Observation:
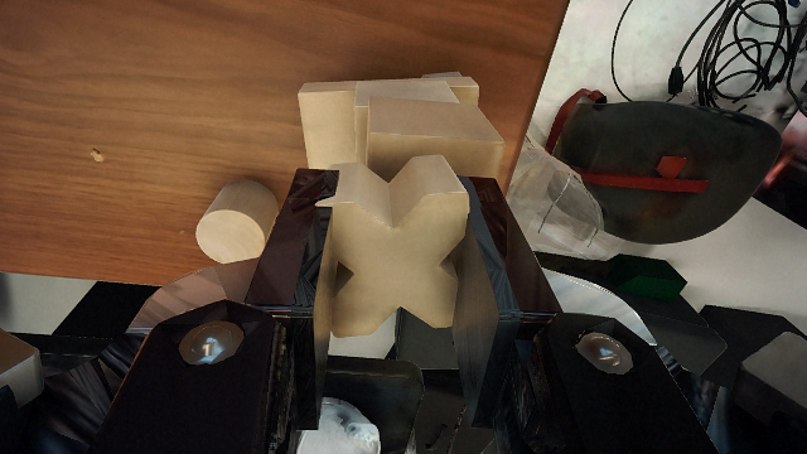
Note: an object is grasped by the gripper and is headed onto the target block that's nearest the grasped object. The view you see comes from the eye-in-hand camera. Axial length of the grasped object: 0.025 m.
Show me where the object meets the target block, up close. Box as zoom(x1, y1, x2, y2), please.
zoom(180, 0, 570, 390)
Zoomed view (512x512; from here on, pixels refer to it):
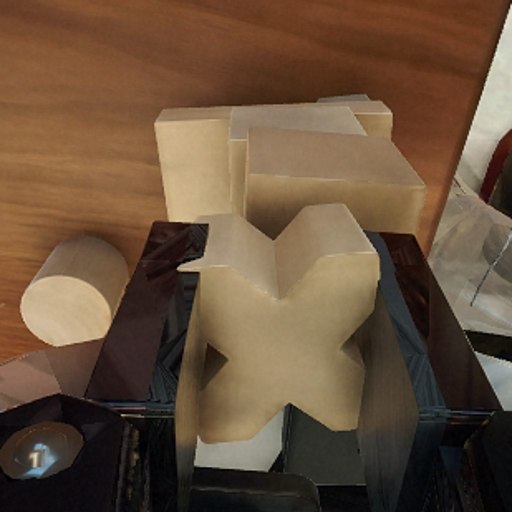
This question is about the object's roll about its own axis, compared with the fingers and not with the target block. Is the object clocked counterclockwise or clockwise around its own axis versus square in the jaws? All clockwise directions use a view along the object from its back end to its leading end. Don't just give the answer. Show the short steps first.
Across its leading end, its midline runs from (204, 288) to (350, 274)
Square in the fingers, that would run from (203, 277) to (349, 284)
So it's rolled about 9° counterclockwise
Answer: counterclockwise
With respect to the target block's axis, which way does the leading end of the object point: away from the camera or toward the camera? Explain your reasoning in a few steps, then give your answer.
Leading end at (277, 281)
20 mm back along its center line: (282, 336)
If it were straight, that would be at (283, 357)
The difference has a component of 19.7 px toward the camera
At about 6.26 px/mm, that's 19.7 / 6.26 = 3.1 mm
Its back end leans asin(3.1 / 20) = 9° that way, so its leading end points away from the camera
Answer: away
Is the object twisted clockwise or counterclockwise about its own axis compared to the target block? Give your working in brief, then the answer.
Across its leading end, its midline runs from (204, 288) to (350, 274)
Matched to the target block, that would run from (203, 277) to (349, 285)
So it's rolled about 9° counterclockwise
Answer: counterclockwise
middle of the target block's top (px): (328, 261)
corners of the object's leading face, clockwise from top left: (193, 215), (346, 201), (352, 340), (214, 354)
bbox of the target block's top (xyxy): [238, 172, 430, 334]
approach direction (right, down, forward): [-0.07, -0.52, 0.85]
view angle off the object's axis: 21°
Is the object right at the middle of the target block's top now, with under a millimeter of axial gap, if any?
no
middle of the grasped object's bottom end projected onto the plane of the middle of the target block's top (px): (275, 265)
